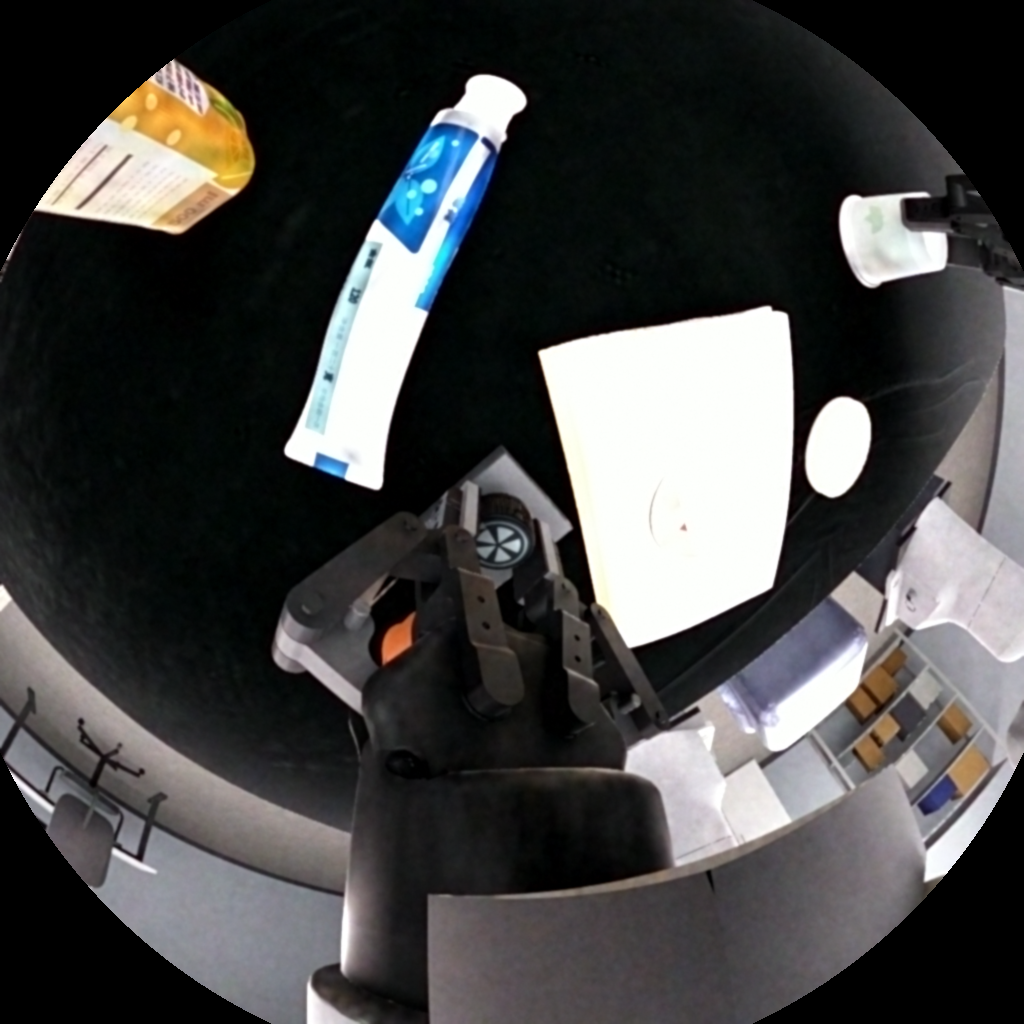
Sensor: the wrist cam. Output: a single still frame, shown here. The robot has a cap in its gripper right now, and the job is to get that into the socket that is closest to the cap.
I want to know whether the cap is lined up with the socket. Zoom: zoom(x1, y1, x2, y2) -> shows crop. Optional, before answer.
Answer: zoom(420, 430, 580, 590)
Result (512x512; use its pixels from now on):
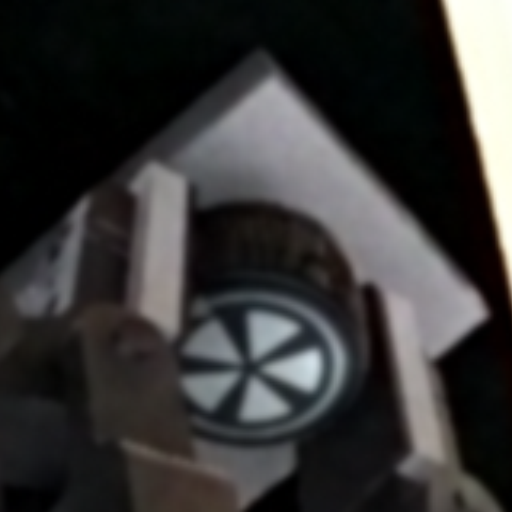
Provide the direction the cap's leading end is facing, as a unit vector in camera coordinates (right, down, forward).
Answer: [-0.04, -0.57, 0.82]
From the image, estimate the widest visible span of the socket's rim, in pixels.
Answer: 234 px
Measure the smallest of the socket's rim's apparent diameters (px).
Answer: 204 px
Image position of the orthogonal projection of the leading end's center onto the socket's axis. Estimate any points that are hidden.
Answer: (256, 355)
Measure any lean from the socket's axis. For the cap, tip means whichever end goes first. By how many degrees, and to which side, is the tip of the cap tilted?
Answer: 9° to the right
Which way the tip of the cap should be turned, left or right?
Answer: It should be turned to the left.
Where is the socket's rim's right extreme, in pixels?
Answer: (355, 275)
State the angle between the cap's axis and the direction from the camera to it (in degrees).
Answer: 36°
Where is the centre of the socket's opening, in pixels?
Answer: (242, 306)
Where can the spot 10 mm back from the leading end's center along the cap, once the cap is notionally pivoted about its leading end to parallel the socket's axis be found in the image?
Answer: (258, 329)
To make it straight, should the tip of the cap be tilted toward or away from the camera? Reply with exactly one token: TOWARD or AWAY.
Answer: AWAY
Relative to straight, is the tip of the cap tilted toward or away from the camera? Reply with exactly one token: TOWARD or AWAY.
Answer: TOWARD
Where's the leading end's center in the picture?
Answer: (248, 295)
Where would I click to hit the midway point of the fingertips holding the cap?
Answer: (245, 303)
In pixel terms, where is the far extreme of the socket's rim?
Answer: (269, 401)
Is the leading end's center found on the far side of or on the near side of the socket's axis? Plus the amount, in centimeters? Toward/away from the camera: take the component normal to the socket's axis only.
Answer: Near side, 1.00 cm
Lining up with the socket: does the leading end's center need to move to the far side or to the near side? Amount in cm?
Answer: Far side, 1.00 cm
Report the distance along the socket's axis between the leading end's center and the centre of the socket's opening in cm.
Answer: 1.52 cm
